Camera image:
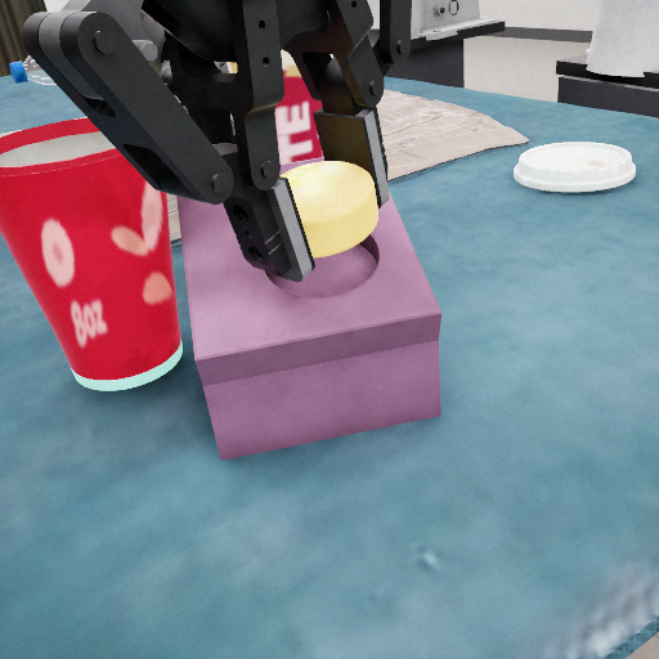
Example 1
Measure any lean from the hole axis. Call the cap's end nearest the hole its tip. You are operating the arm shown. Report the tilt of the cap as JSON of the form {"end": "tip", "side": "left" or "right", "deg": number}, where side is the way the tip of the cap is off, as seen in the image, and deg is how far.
{"end": "tip", "side": "right", "deg": 7}
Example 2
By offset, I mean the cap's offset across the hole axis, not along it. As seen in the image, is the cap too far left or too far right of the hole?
Too far right
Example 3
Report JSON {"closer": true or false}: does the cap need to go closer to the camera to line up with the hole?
{"closer": false}
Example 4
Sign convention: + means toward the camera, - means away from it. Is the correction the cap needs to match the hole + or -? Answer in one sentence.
The correction is -.
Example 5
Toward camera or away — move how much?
2.3 mm away from the camera.
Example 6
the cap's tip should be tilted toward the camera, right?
no
